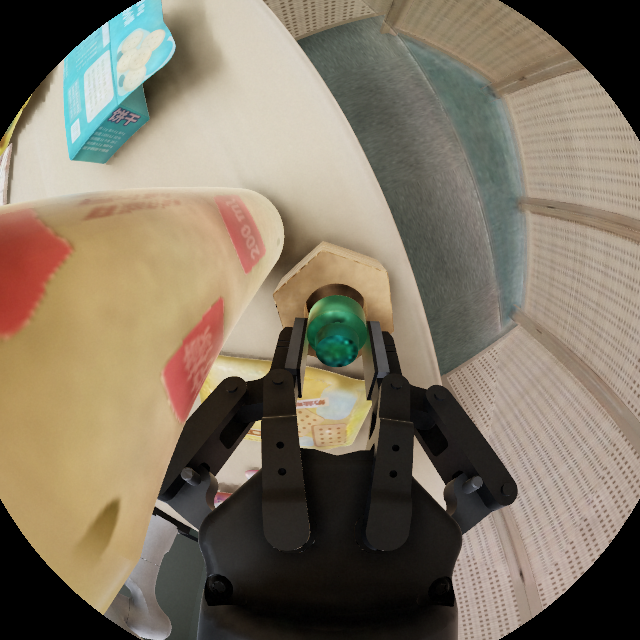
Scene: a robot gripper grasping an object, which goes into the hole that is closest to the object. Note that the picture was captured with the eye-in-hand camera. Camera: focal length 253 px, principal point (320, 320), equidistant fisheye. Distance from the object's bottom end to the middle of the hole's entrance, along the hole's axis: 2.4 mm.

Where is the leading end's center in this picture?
(336, 318)
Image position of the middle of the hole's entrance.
(335, 314)
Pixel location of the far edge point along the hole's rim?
(337, 341)
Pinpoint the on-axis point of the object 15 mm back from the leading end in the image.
(336, 335)
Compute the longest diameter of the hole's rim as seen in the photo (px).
64
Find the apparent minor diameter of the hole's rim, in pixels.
58
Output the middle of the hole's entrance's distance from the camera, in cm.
14.3 cm
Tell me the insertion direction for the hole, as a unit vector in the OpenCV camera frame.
[0.03, -0.44, 0.90]
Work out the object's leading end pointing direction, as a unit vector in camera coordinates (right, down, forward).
[0.06, -0.56, 0.83]
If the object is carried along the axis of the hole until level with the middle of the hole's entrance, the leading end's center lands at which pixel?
(336, 317)
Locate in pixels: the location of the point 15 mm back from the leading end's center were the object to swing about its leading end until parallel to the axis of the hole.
(337, 331)
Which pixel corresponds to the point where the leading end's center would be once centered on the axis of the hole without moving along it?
(336, 315)
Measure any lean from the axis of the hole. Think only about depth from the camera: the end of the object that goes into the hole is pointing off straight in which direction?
Toward the camera
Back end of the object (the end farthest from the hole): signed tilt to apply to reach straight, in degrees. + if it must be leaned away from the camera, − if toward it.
-8°
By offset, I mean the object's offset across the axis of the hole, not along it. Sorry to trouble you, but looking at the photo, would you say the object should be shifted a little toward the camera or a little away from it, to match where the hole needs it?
toward
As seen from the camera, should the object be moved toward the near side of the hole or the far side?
near
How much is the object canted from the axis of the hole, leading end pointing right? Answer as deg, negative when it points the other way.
3
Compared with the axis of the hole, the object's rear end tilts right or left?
left
